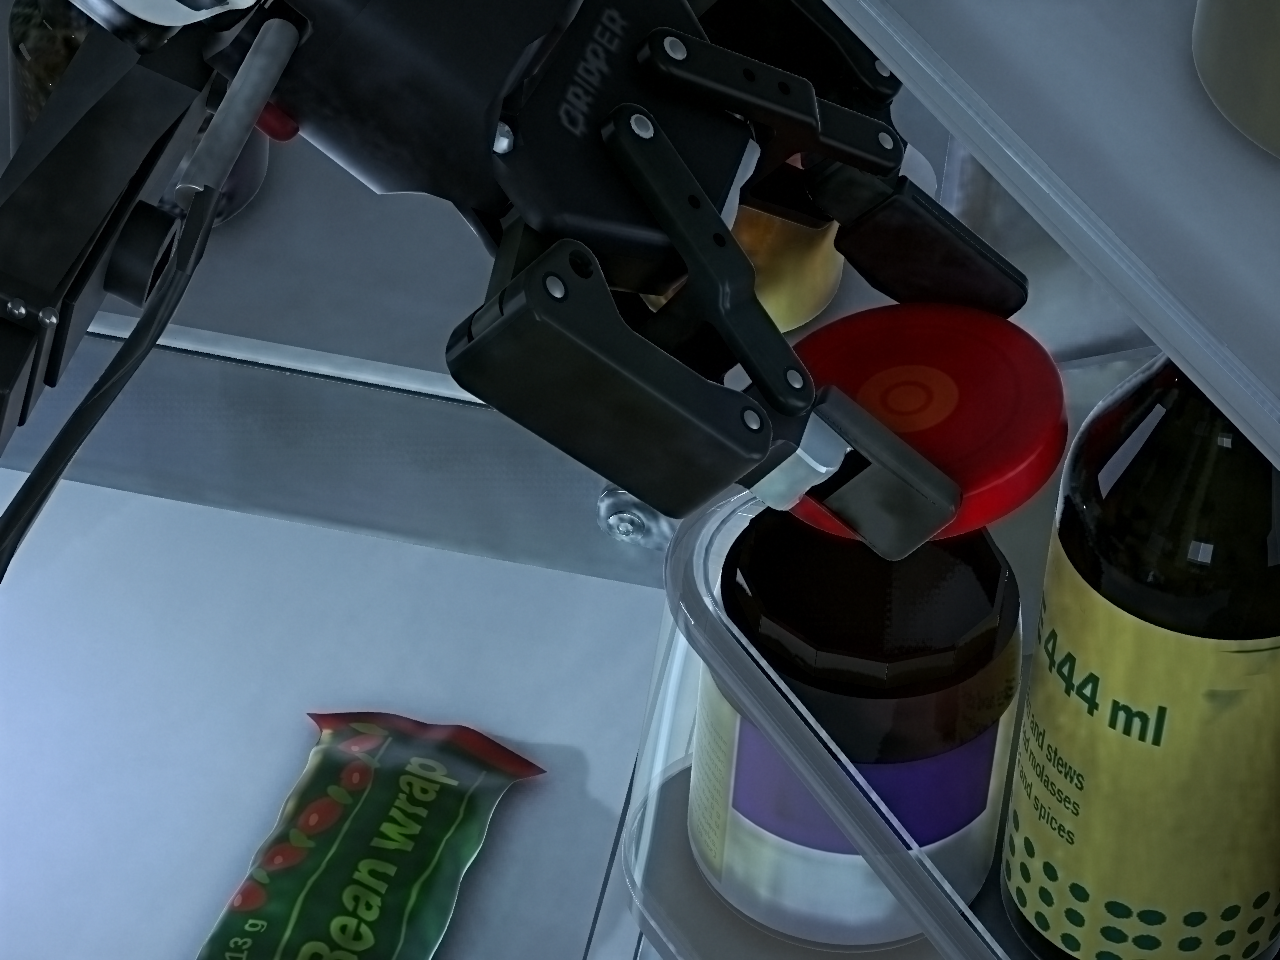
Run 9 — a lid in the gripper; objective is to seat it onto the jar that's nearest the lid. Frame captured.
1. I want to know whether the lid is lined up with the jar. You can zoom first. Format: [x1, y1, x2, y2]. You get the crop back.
[630, 160, 1160, 690]
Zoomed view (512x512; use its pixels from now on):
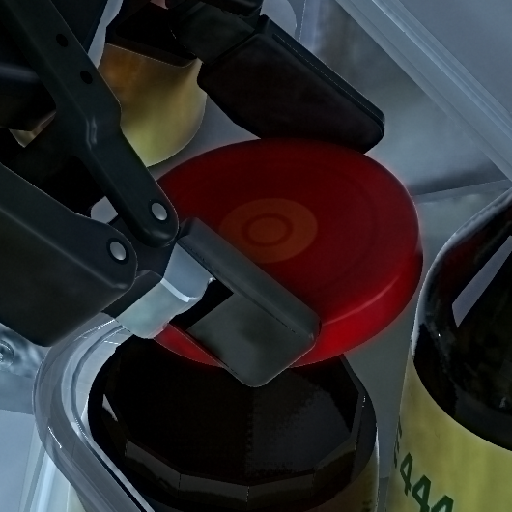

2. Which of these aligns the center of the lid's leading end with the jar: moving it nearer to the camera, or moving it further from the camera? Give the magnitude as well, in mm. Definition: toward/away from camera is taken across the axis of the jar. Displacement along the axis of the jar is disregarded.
further, 2.6 mm

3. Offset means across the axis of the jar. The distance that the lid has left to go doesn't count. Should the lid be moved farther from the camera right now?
Yes

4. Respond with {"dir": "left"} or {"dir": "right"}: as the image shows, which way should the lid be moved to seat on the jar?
{"dir": "left"}

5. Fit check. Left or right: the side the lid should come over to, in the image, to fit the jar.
Left

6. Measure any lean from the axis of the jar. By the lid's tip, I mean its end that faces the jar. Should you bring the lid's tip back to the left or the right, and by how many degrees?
The left, 12°

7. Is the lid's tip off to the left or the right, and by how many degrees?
The right, 12°
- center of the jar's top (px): (235, 392)
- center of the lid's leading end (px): (272, 269)
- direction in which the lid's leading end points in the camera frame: [0.13, 0.74, 0.66]

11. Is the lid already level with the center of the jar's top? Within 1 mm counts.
no
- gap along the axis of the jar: 39.3 mm
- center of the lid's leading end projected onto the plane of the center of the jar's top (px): (251, 402)
